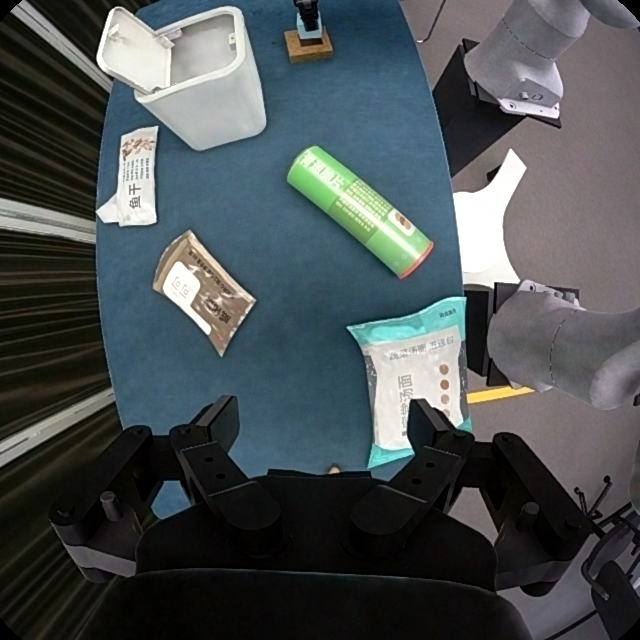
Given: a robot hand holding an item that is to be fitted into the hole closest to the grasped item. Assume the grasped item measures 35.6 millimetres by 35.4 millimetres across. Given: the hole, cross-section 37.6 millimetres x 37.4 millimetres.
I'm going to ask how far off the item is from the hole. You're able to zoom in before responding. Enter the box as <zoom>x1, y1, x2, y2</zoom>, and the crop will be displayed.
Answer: <zoom>260, 10, 360, 110</zoom>
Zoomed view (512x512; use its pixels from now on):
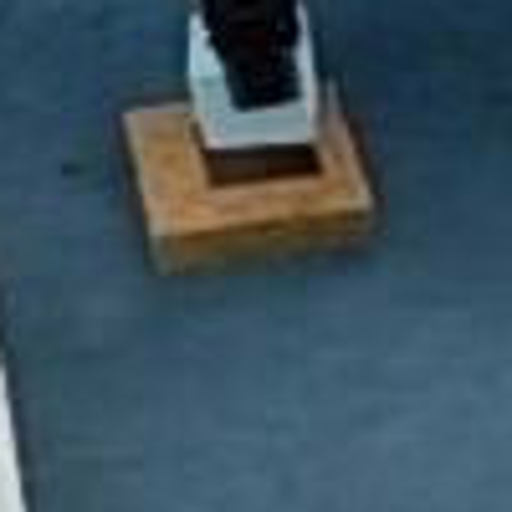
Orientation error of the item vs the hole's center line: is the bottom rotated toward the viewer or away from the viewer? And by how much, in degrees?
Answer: 1 degree away
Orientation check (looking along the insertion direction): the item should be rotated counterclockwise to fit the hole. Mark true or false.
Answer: True
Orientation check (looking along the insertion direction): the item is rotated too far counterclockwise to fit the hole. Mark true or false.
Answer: False
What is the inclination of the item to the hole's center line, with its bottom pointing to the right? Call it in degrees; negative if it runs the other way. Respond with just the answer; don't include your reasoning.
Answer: +5
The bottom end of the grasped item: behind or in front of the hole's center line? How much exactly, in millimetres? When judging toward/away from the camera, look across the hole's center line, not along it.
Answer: Unclear from this view: somewhere between 12.0 mm in front and 1.0 mm behind. I'd look again from closer, or from another side.
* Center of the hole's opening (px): [257, 148]
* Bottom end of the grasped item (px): [260, 113]
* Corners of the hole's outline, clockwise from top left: [194, 124], [302, 110], [322, 174], [211, 189]
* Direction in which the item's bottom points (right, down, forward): [0.10, -0.12, 0.99]
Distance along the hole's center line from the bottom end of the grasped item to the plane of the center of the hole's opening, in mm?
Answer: Hard to tell at this size: probably 0 to 59 mm. A closer look would settle it.
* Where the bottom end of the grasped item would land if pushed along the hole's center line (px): [263, 150]
